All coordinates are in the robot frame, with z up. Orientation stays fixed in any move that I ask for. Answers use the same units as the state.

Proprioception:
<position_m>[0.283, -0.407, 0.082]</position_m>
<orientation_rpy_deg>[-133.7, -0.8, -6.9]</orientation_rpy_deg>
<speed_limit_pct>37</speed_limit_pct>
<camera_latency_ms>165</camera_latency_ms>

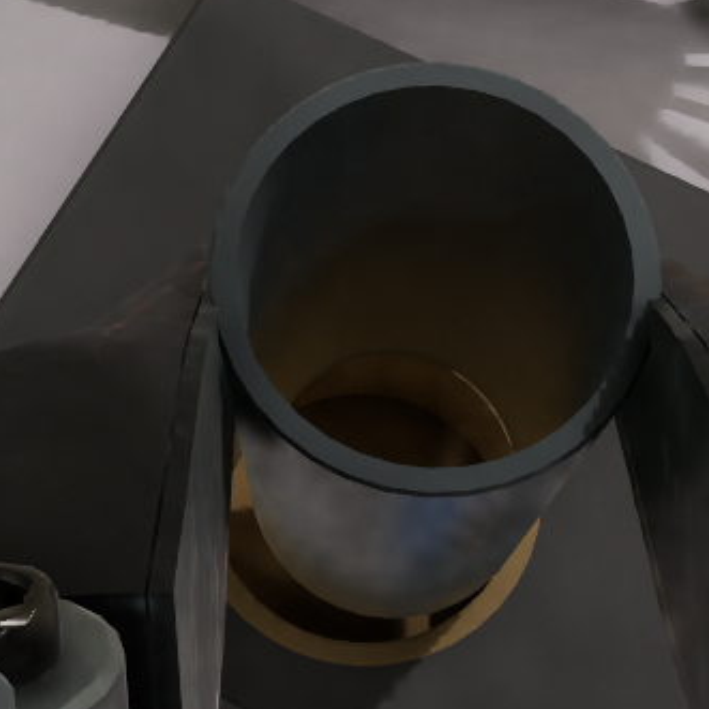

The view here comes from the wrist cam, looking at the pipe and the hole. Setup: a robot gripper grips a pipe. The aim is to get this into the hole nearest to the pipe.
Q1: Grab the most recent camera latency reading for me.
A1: 165 ms

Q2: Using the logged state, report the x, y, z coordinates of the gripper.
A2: [0.283, -0.407, 0.082]

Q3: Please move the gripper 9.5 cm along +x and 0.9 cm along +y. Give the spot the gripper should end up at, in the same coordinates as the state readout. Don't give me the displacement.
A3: [0.378, -0.398, 0.082]
